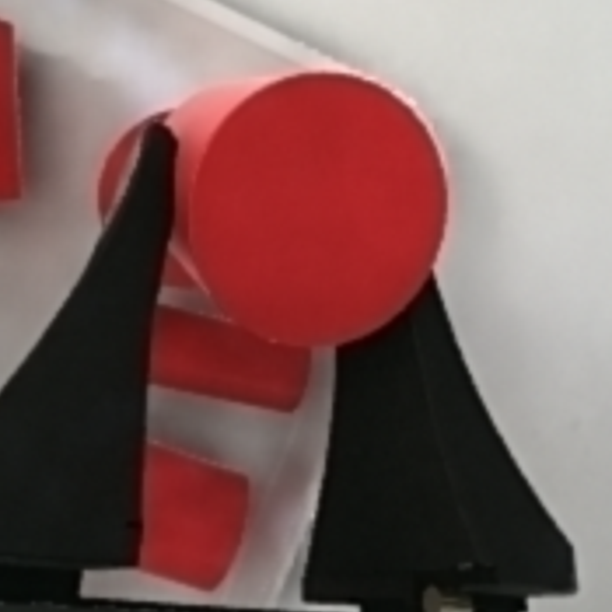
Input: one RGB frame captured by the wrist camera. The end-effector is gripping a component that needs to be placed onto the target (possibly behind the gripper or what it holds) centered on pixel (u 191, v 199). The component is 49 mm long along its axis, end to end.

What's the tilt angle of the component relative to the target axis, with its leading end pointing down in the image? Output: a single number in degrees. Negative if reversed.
-5
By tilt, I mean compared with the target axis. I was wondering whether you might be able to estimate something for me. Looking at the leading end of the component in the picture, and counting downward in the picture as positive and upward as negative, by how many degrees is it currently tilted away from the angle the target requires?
-5°
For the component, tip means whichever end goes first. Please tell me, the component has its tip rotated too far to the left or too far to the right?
Too far to the left.
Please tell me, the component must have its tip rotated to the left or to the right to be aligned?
To the right.
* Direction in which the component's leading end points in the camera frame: [-0.31, -0.16, 0.94]
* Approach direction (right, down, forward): [-0.20, -0.08, 0.98]
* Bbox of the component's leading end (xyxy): [144, 80, 339, 281]
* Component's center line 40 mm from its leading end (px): (306, 206)
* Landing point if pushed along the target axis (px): (234, 181)
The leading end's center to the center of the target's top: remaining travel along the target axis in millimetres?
Hard to tell when looking along the axis: about 9 to 29 mm. A side view would help.
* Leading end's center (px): (246, 182)
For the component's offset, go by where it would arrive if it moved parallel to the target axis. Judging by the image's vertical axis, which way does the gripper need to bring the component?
Down
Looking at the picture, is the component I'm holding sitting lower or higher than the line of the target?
higher
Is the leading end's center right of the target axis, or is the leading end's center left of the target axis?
Right
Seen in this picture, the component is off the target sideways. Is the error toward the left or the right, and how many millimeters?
Toward the right, 10.7 mm
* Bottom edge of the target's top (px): (192, 290)
